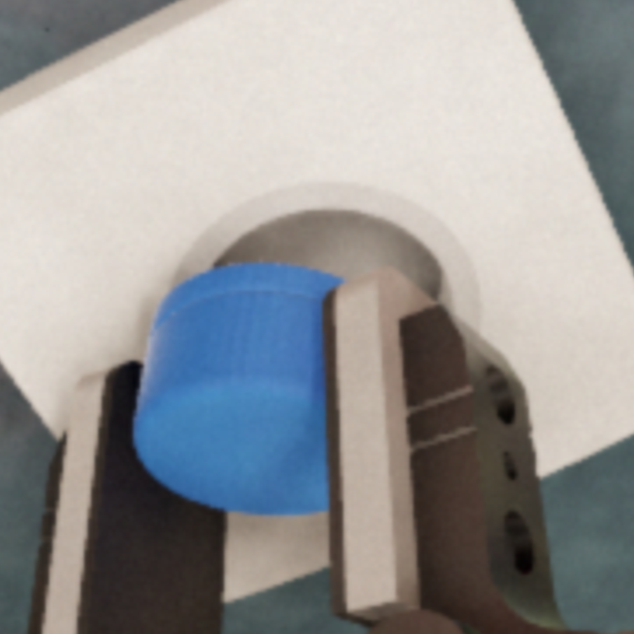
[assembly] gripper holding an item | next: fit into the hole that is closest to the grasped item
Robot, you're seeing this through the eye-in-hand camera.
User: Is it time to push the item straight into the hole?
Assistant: No. Tilt the item's rear end 7.6° right and 20.6° to the near side, pivoting on its leading end. Move the item 6.0 mm right and 2.8 mm to the far side. Then slide it straight in.
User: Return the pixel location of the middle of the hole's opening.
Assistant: (324, 324)
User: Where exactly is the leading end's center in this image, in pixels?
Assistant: (277, 340)
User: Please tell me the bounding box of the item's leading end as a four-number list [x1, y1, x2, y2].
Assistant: [153, 258, 402, 408]
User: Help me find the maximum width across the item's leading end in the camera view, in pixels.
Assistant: 250
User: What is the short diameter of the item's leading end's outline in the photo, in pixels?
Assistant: 147
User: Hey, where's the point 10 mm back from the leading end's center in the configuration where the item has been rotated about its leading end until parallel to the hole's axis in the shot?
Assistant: (278, 386)
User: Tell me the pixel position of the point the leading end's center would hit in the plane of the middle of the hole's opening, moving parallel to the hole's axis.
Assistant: (276, 309)
